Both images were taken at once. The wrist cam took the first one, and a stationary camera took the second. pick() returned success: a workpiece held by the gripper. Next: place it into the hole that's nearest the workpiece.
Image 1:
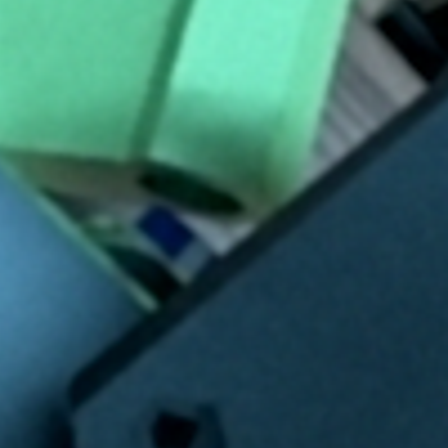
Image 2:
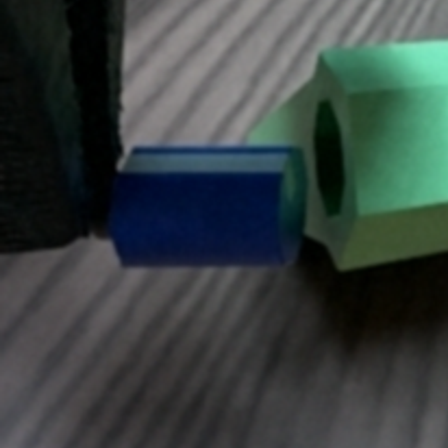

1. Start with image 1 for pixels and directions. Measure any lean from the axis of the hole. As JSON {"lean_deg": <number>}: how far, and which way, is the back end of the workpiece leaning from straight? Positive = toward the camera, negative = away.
{"lean_deg": -5}
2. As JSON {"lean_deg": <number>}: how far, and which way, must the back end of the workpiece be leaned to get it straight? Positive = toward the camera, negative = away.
{"lean_deg": 5}
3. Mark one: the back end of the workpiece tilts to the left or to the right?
left
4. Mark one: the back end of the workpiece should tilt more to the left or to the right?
right
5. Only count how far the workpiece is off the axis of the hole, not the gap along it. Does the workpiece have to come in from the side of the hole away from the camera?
Yes
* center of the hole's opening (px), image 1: [191, 195]
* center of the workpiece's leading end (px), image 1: [193, 237]
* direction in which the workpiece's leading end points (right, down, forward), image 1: [0.65, -0.74, 0.17]
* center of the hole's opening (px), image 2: [328, 157]
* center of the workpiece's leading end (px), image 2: [294, 204]
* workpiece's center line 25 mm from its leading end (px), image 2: [121, 205]
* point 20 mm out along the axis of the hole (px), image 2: [185, 176]
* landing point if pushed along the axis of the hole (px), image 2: [330, 198]
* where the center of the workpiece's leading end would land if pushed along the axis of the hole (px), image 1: [202, 207]
